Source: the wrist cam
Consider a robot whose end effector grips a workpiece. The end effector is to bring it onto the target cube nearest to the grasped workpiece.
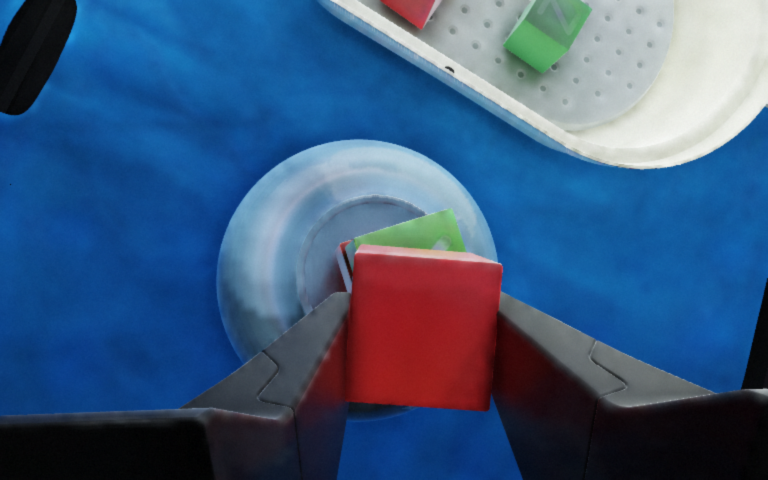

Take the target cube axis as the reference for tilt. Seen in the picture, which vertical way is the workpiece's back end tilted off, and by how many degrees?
Down, 8°

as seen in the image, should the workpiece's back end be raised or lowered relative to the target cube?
it should be raised.

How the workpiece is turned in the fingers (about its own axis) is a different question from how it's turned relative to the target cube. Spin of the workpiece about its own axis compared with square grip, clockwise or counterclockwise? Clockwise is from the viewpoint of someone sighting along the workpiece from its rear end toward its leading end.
Clockwise

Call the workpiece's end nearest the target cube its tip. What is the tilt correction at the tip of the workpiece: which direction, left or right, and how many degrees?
Left, 8°

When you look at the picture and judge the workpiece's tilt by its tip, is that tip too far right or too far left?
The tip is too far right.

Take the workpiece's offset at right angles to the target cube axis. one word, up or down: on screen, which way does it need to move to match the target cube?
up

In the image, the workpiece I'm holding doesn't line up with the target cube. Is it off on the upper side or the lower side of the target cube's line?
lower

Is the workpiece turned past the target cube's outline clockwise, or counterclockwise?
clockwise

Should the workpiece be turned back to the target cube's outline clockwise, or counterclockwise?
counterclockwise

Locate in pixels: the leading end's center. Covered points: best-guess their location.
x=411, y=305

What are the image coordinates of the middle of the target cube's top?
x=421, y=274

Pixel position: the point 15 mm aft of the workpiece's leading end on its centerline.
x=416, y=317

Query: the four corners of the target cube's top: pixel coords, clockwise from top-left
x=352, y=238, x=453, y=206, x=487, y=309, x=387, y=345

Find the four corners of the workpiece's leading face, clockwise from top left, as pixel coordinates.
x=359, y=243, x=473, y=252, x=463, y=366, x=350, y=357

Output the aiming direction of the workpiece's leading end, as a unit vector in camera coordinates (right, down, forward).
[-0.02, -0.05, 1.00]

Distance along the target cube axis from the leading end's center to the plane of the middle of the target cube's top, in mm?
Can't tell exactly from nearly end-on: roughly 1 to 15 mm. A side view would help.

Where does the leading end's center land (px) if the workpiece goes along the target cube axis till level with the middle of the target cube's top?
x=407, y=304
